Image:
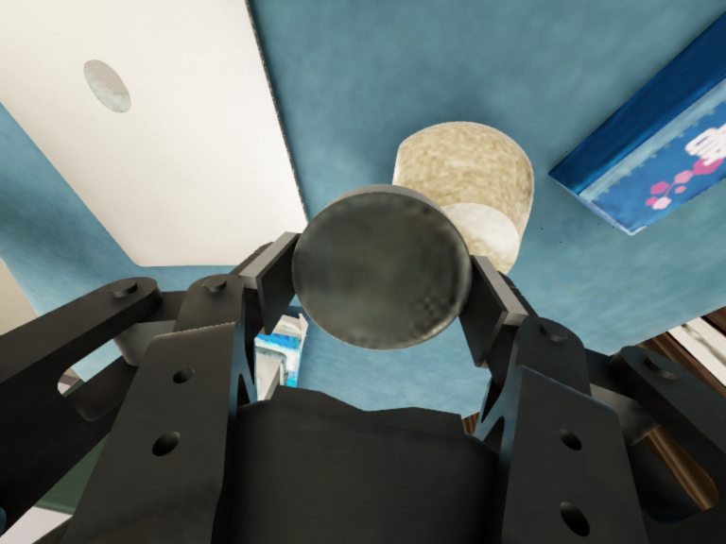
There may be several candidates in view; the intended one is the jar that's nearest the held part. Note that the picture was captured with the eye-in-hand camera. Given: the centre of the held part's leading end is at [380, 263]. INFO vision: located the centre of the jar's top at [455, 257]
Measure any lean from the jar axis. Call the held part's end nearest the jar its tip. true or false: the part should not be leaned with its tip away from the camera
true
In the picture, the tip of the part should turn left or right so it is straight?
right
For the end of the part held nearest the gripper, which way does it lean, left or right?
right
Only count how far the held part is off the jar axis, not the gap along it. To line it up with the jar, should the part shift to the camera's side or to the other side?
the other side
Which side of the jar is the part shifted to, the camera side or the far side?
The camera side, 11 mm.
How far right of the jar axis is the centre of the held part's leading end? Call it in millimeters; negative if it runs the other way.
-33
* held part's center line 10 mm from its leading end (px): [379, 274]
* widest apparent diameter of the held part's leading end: 154 px
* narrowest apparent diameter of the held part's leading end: 139 px
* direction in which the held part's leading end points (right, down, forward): [0.11, -0.47, 0.88]
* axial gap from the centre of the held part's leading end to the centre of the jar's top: 16 mm
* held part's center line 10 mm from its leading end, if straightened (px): [378, 278]
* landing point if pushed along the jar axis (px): [383, 243]
